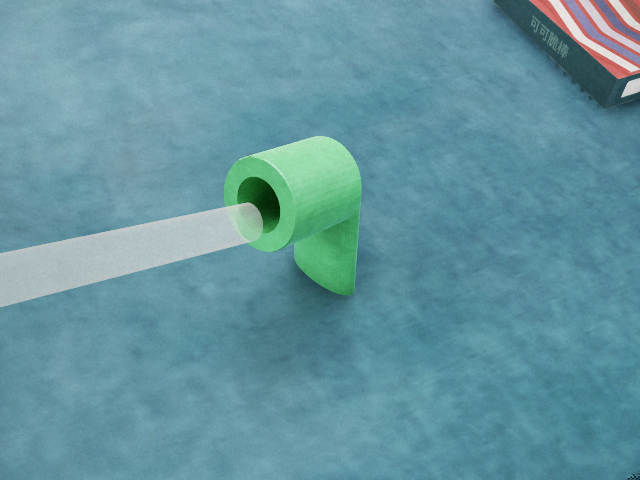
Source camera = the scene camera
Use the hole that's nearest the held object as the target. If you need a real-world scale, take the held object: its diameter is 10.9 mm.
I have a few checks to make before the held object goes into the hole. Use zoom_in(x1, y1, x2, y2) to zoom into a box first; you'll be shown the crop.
zoom_in(140, 110, 330, 300)
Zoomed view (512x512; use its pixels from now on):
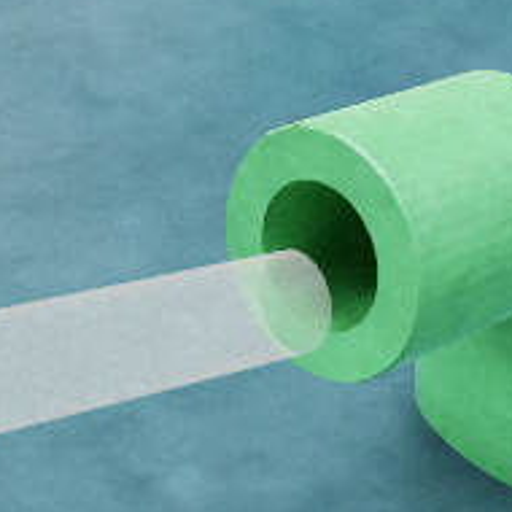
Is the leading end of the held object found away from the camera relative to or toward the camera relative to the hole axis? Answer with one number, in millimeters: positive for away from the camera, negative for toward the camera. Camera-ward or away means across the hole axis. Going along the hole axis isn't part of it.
+2.6
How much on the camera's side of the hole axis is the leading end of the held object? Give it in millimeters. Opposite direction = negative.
-2.6
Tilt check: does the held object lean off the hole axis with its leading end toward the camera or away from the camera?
Toward
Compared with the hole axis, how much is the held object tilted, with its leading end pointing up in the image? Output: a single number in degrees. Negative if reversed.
-6
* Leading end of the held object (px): (295, 301)
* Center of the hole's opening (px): (318, 256)
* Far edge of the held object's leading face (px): (264, 313)
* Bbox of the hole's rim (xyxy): [262, 179, 378, 332]
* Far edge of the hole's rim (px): (269, 276)
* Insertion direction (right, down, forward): [0.62, -0.29, 0.73]
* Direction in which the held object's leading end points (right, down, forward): [0.68, -0.19, 0.71]
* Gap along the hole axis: 3.0 mm
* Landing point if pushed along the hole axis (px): (315, 294)
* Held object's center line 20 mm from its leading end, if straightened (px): (151, 358)
